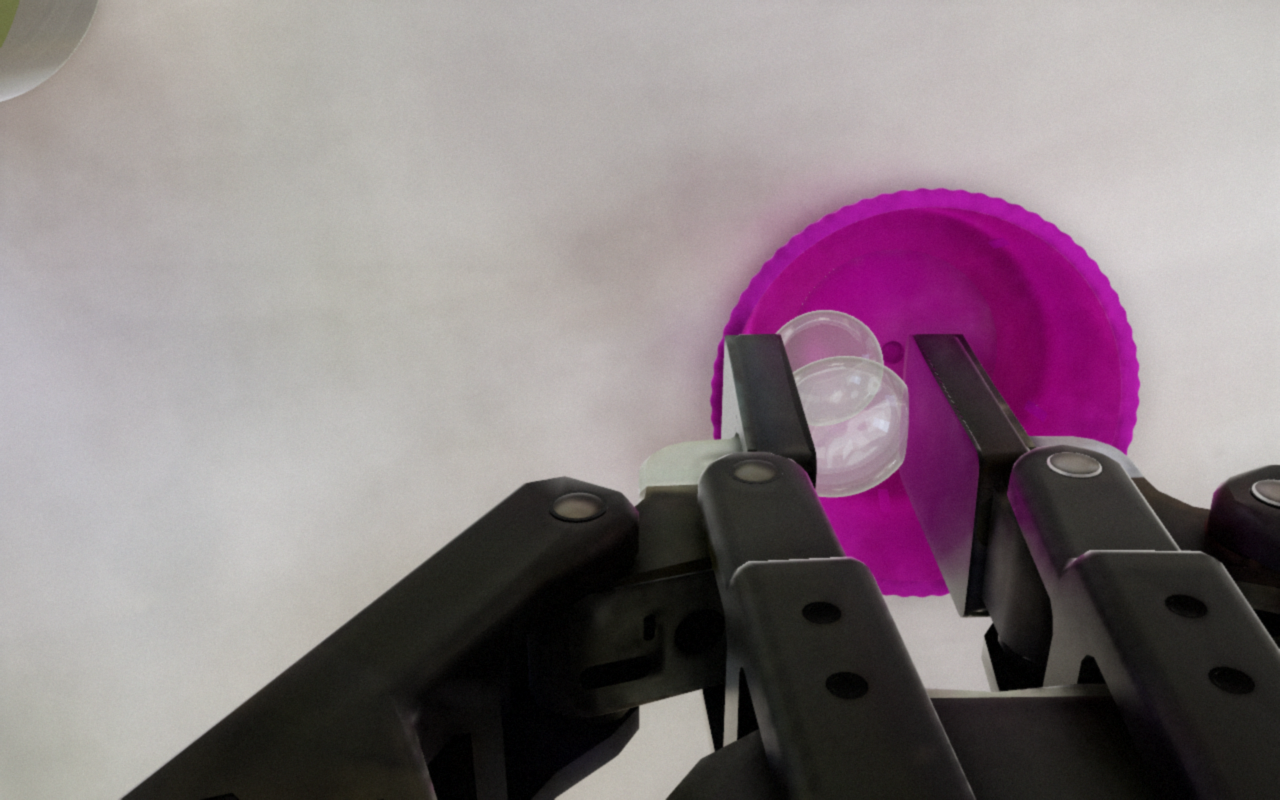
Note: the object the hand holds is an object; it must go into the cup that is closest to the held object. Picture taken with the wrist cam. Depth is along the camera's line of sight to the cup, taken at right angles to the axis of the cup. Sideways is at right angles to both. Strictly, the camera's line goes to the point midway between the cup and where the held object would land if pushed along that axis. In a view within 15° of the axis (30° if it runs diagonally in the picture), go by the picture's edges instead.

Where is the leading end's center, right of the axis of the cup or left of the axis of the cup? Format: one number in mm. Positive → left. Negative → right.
12.0
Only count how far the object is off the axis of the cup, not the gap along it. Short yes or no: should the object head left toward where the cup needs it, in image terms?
No
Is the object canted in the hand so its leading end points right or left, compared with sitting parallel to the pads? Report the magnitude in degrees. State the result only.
0°
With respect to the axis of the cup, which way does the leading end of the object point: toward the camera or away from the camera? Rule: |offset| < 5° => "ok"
Toward
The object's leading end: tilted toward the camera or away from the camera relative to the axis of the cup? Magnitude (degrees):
Toward, 11°
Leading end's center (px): [835, 419]
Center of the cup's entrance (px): [923, 403]
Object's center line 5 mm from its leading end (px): [841, 436]
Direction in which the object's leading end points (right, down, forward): [-0.02, -0.43, 0.90]
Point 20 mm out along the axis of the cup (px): [947, 444]
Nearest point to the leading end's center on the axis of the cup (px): [925, 406]
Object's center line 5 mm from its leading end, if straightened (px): [838, 429]
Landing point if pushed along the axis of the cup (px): [834, 416]
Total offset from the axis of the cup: 12.5 mm
